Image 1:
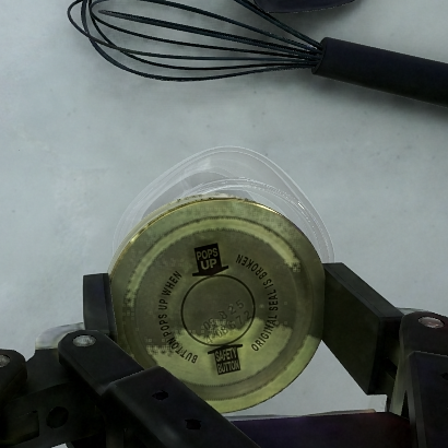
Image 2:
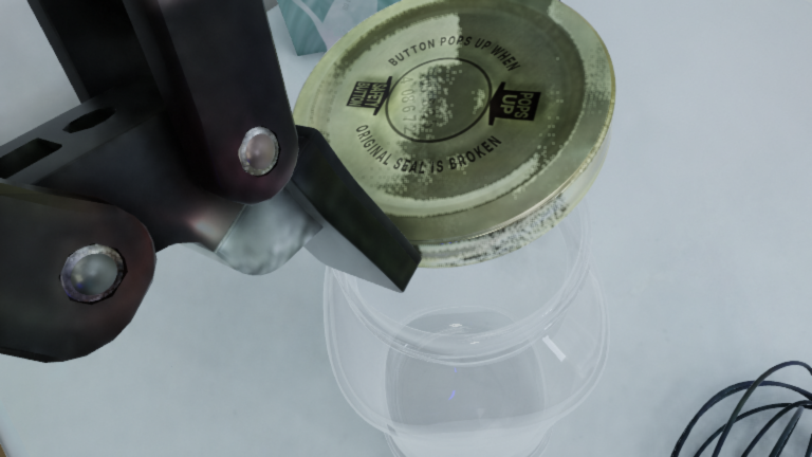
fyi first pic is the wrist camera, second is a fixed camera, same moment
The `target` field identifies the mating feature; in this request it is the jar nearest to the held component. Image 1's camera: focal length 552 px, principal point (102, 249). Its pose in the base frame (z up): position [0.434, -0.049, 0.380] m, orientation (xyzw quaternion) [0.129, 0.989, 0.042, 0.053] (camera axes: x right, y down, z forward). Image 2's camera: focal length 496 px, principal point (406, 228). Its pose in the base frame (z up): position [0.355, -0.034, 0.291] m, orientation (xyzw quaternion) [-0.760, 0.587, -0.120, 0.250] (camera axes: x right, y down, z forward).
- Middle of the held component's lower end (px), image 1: (209, 300)
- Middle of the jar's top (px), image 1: (238, 271)
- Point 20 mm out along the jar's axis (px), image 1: (248, 280)
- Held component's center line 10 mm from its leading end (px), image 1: (216, 310)
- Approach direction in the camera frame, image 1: [0.09, -0.10, 0.99]
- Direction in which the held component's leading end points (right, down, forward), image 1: [-0.04, -0.20, 0.98]
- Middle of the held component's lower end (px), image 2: (448, 129)
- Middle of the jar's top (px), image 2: (454, 217)
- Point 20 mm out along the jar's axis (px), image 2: (452, 161)
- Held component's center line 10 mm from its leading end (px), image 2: (438, 97)
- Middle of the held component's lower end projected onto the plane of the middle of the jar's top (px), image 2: (450, 172)
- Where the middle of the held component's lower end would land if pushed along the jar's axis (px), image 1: (204, 291)
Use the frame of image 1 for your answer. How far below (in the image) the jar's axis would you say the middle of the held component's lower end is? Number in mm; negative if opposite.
7.0
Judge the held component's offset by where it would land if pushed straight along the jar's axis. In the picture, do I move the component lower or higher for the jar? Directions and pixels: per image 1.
Move it higher in the picture.
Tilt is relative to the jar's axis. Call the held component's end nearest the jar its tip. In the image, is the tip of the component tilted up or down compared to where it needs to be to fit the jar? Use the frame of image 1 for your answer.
up
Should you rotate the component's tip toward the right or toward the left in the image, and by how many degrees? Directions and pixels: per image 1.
Toward the right, 7.5°
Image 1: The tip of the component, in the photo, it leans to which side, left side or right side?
left
